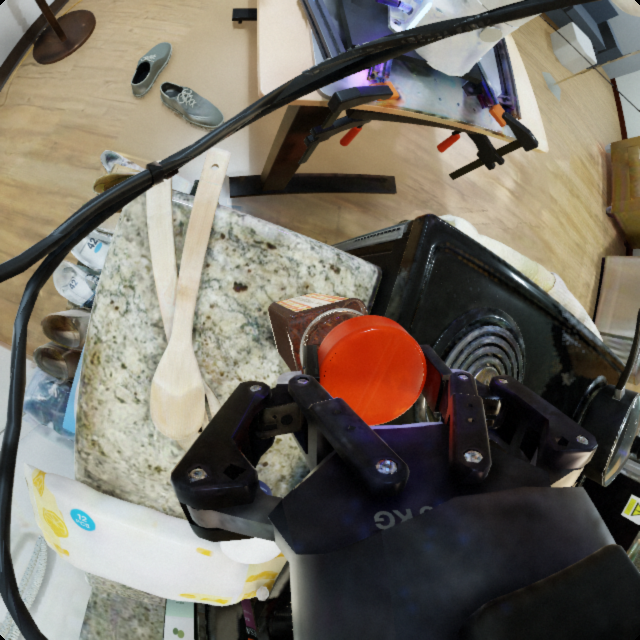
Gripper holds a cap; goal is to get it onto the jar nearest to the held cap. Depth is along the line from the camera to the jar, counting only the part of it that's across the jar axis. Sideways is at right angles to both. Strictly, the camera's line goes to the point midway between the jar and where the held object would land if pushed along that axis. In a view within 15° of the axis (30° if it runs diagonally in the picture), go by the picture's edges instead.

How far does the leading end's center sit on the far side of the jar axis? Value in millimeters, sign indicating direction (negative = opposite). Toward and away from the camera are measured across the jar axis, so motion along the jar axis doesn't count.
3.2
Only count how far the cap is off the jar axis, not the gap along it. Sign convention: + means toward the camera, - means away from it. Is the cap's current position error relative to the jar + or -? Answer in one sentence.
The error is -.
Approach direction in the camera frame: [-0.28, -0.12, 0.95]
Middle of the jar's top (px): [353, 357]
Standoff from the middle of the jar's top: 10.9 mm
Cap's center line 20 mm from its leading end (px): [374, 379]
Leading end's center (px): [366, 363]
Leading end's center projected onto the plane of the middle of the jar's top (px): [358, 358]
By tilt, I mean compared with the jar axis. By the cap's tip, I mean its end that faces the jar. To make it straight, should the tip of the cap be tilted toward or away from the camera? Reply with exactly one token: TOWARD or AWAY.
TOWARD
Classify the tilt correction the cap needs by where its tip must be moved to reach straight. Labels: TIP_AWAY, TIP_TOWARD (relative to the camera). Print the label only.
TIP_TOWARD
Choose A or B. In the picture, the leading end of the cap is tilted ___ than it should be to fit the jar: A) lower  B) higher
B
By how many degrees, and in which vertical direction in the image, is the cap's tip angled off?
14° up
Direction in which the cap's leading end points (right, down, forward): [-0.06, -0.26, 0.96]
